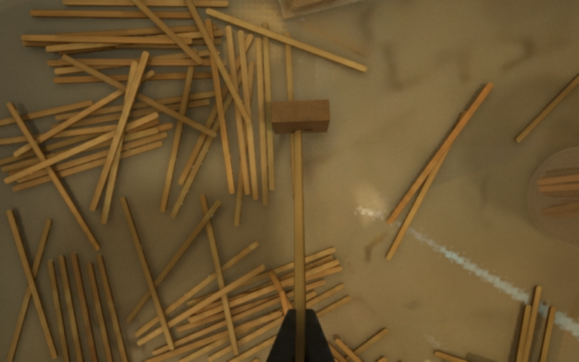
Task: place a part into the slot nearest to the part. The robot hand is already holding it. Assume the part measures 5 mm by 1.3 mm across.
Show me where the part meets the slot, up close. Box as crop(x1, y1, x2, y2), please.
crop(240, 90, 340, 190)
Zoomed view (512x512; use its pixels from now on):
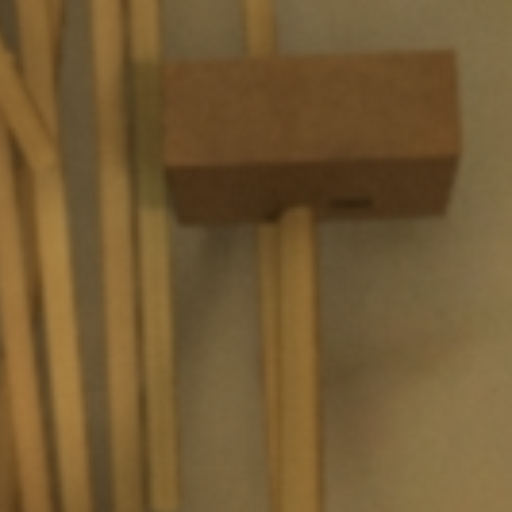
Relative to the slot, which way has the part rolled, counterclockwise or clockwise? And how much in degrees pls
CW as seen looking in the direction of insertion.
Unclear from this view: somewhere between 11 degrees counterclockwise and 59 degrees counterclockwise. A closer look or another angle would help.
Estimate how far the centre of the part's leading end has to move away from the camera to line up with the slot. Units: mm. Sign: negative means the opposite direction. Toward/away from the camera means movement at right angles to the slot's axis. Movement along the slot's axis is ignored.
4.6
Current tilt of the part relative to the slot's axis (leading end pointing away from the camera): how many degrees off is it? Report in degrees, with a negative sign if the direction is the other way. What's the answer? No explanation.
25
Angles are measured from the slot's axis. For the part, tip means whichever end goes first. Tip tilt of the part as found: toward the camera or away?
As found, the tip is tilted 25° away from the camera.
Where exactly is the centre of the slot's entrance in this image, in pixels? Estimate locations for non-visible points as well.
(351, 203)
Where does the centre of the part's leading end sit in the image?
(297, 210)
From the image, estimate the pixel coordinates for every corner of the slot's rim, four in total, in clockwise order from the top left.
(329, 200), (374, 198), (373, 206), (329, 208)
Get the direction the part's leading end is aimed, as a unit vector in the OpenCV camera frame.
[0.01, -0.78, 0.63]
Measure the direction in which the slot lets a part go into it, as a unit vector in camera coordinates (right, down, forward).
[-0.03, -0.97, 0.24]
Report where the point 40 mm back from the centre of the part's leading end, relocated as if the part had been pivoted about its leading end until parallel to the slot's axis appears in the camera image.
(308, 501)
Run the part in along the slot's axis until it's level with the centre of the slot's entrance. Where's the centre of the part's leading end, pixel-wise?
(296, 192)
